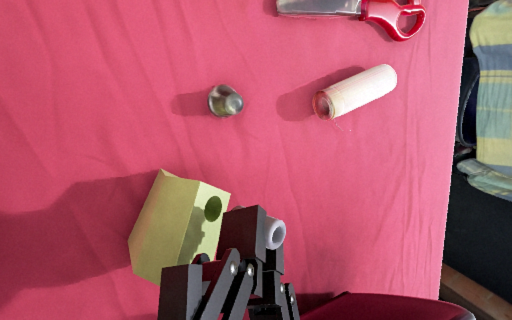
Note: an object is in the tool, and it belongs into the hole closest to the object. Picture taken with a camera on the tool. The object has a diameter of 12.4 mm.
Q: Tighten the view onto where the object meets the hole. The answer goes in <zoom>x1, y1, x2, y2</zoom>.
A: <zoom>190, 150, 330, 290</zoom>
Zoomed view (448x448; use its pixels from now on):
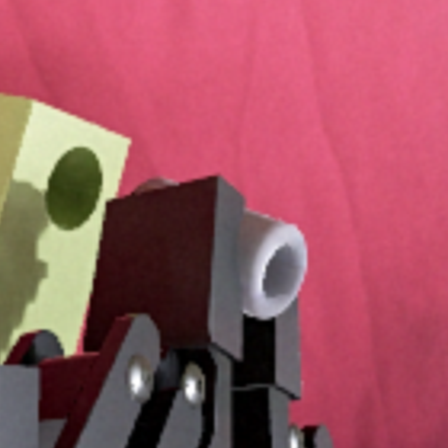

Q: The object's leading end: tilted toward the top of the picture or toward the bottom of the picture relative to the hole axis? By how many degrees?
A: 7° up

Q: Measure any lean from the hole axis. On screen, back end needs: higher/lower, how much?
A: Higher, 7°

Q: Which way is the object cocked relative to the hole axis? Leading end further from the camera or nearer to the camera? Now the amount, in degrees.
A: 8° further

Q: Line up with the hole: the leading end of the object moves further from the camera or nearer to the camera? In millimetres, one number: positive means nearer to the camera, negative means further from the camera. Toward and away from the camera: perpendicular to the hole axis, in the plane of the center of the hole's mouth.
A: -2.4

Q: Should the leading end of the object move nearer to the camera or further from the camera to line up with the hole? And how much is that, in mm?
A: 2.4 mm further

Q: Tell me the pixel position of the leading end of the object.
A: (147,216)

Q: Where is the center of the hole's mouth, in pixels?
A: (75,188)

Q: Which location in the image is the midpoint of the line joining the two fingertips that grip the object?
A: (205,221)

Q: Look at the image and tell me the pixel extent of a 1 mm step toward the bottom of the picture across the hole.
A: 6.4

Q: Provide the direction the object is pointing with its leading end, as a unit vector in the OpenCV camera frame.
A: [-0.73, -0.14, 0.67]

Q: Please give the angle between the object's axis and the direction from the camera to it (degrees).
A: 48

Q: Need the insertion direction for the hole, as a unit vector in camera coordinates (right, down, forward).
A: [-0.84, -0.07, 0.53]

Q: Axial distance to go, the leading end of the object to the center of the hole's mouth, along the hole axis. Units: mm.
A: 16.5 mm

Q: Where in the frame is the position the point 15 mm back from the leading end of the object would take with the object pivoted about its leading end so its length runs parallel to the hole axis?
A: (235,236)

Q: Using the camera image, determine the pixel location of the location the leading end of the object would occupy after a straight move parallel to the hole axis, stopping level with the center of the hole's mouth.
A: (62,197)

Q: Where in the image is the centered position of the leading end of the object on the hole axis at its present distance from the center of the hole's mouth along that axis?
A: (159,206)
